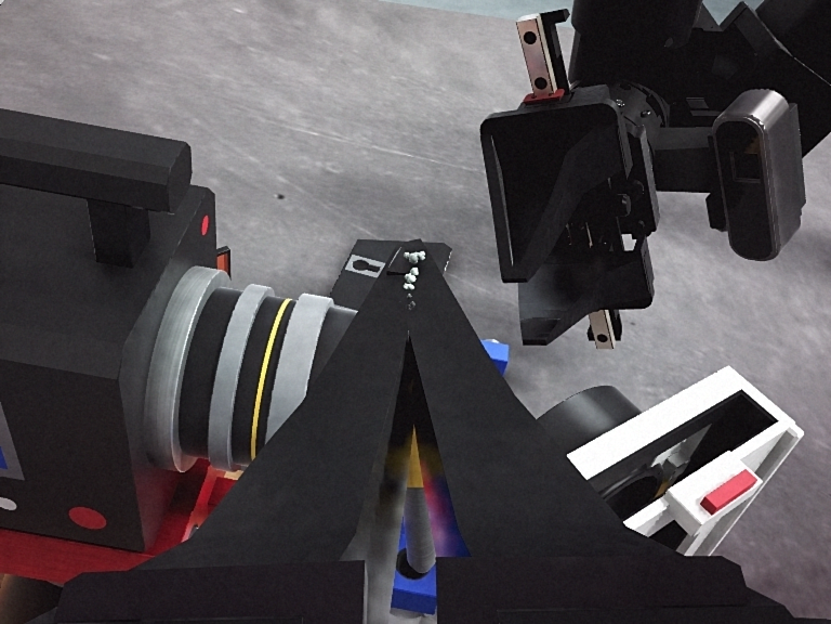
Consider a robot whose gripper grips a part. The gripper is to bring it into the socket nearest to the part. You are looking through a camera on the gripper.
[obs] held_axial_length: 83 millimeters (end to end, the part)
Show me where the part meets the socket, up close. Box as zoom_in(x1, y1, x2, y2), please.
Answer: zoom_in(340, 414, 550, 624)
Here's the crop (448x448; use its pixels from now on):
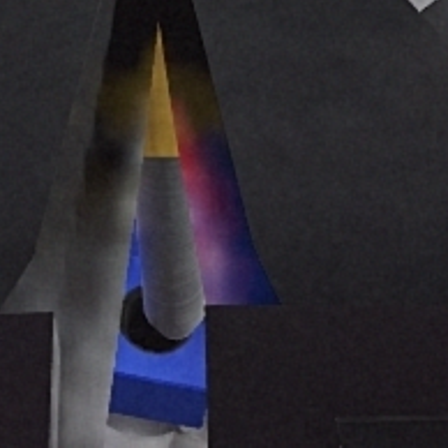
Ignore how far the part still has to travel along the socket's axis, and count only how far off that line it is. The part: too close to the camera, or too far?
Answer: Too close
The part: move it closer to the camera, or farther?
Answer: Farther
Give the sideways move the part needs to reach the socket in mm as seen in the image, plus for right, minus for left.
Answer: -2.4 mm
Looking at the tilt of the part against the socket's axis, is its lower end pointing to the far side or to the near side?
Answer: Far side
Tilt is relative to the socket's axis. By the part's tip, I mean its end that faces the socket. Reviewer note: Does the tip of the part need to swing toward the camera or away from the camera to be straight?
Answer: The tip needs to swing 9° toward the camera.
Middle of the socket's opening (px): (155, 318)
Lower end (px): (176, 322)
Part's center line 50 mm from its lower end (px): (162, 94)
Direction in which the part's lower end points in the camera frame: [0.03, 0.65, 0.76]
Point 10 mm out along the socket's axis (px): (167, 273)
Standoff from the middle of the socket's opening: 12.0 mm
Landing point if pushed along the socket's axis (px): (161, 376)
